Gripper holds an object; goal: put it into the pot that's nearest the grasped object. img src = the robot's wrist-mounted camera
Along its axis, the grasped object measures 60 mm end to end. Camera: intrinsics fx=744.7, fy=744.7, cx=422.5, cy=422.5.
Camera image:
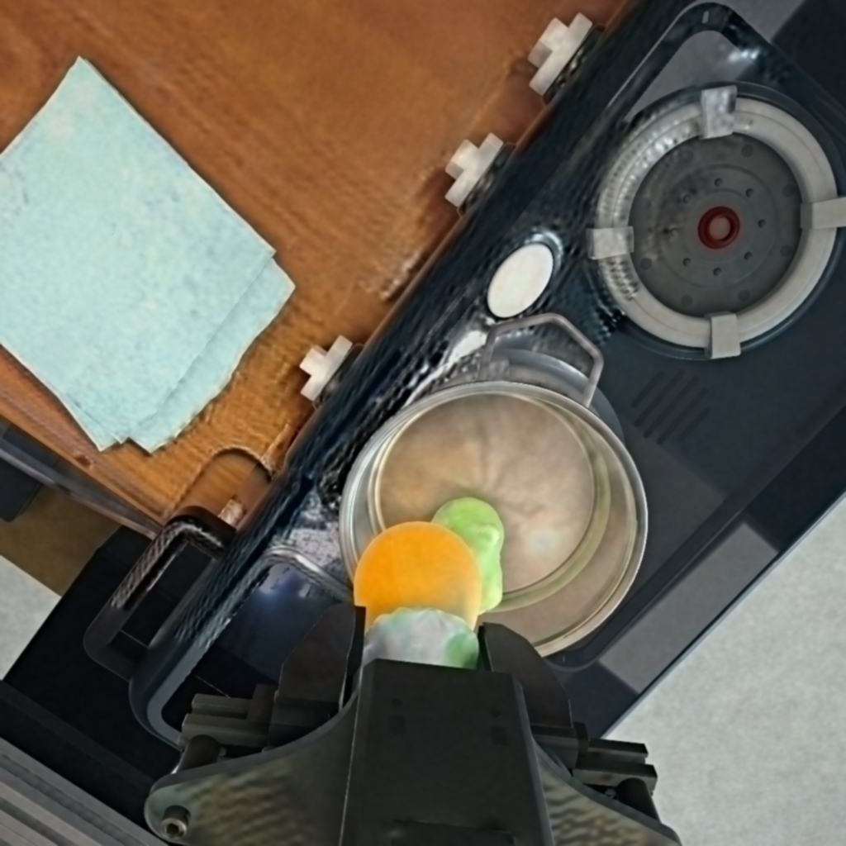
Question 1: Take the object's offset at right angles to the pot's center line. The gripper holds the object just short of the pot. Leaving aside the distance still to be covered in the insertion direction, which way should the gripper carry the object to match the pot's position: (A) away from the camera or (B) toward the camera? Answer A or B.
B

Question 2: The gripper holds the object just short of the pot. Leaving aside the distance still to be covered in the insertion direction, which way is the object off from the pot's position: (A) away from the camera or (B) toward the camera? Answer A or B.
A

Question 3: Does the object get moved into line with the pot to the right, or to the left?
right

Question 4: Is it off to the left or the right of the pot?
left

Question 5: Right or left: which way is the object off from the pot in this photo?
It's off to the left.
